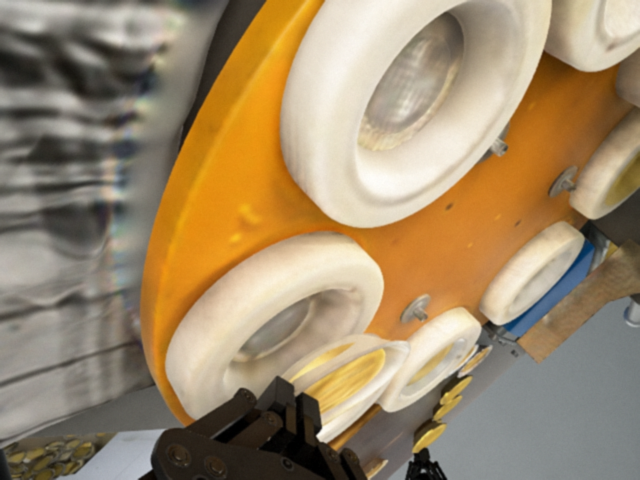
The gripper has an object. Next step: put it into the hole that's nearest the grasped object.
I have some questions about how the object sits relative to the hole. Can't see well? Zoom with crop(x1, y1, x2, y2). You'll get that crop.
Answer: crop(150, 200, 430, 480)
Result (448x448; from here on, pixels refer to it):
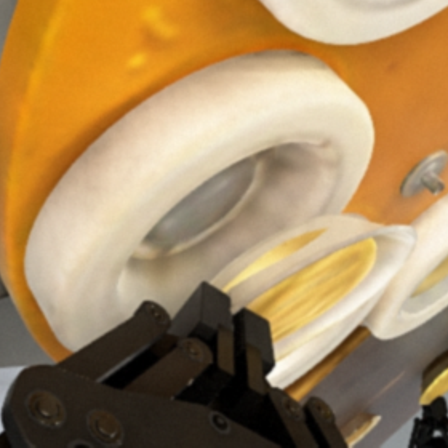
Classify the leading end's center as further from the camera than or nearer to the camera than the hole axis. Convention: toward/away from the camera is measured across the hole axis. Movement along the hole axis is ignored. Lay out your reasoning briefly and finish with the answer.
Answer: Leading end at (273, 265), hole at (231, 235)
Gap along the axis ≈ 12.6 mm
Pushed straight in, it lands at (247, 231)
Its miss has a component of 7.2 px further from the camera
Scale that way ≈ 1.4 px/mm
Offset = 7.2 / 1.4 = 5.1 mm
Answer: Further
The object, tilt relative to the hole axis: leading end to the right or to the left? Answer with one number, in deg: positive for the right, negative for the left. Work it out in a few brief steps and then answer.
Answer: Leading end at (273, 265)
10 mm back along its center line: (291, 297)
If it were straight, that would be at (294, 294)
The difference has a component of 4.1 px to the left
At about 3.76 px/mm, that's 4.1 / 3.76 = 1.1 mm
Its tail end leans asin(1.1 / 10) = 6° that way, so its leading end points to the right
Answer: 6
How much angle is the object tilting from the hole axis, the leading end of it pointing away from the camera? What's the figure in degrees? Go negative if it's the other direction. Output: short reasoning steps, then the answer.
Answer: Leading end at (273, 265)
10 mm back along its center line: (291, 297)
If it were straight, that would be at (294, 294)
The difference has a component of 0.6 px further from the camera
At about 1.14 px/mm, that's 0.6 / 1.14 = 0.5 mm
Its tail end leans asin(0.5 / 10) = 3° that way, so its leading end points nearer to the camera
Answer: -3
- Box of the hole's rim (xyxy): [117, 143, 331, 320]
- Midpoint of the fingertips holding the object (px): (214, 305)
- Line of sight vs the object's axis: 73 degrees
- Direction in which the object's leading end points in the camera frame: [-0.49, -0.73, 0.48]
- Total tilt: 7 degrees
